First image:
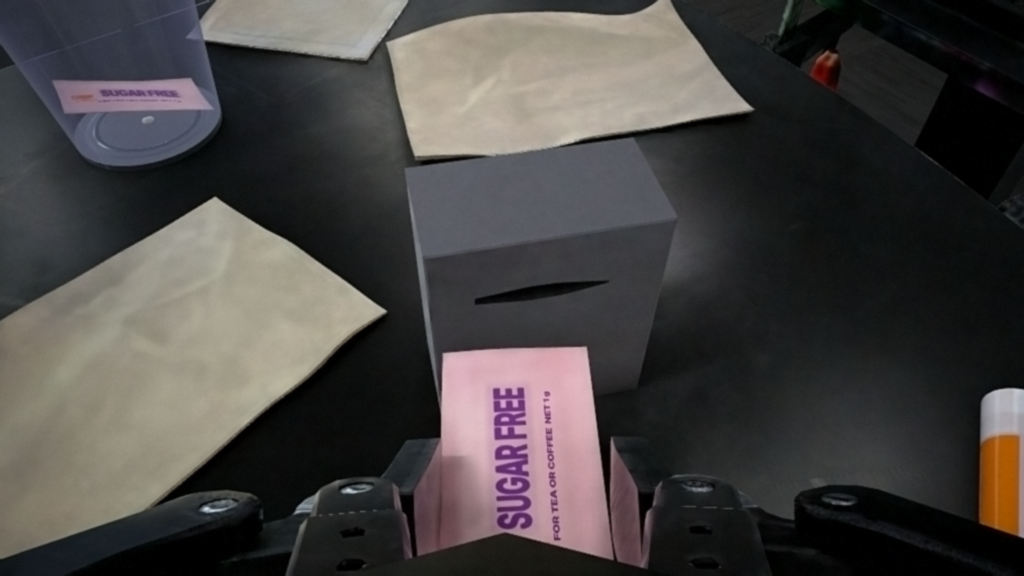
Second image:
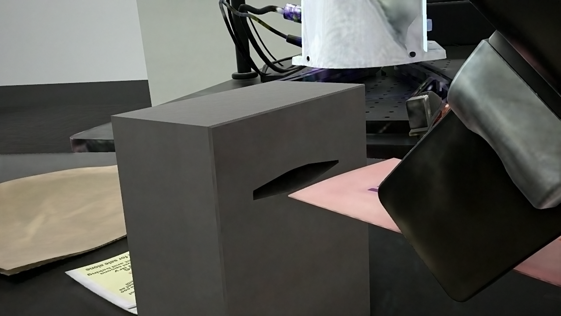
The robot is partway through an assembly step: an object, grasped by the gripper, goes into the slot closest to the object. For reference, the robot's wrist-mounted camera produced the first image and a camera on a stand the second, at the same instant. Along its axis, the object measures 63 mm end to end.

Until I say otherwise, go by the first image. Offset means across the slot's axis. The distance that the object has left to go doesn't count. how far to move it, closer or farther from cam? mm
farther, 10.0 mm
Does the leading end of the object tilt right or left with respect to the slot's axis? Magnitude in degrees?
11° right
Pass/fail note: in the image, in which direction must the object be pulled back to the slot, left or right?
Right
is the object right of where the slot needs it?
no
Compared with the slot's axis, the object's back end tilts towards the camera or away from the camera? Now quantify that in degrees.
1° away
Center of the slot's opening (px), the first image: (543, 291)
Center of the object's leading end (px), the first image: (515, 348)
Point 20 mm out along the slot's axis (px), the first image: (562, 348)
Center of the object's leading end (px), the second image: (344, 174)
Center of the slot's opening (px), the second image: (299, 177)
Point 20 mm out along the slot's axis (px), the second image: (364, 187)
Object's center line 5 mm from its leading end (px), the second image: (361, 179)
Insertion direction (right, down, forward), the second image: [-0.78, -0.11, 0.61]
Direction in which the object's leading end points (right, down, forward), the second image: [-0.66, -0.20, 0.73]
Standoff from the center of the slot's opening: 22.8 mm
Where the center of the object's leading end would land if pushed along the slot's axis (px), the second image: (266, 162)
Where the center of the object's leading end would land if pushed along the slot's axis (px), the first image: (495, 281)
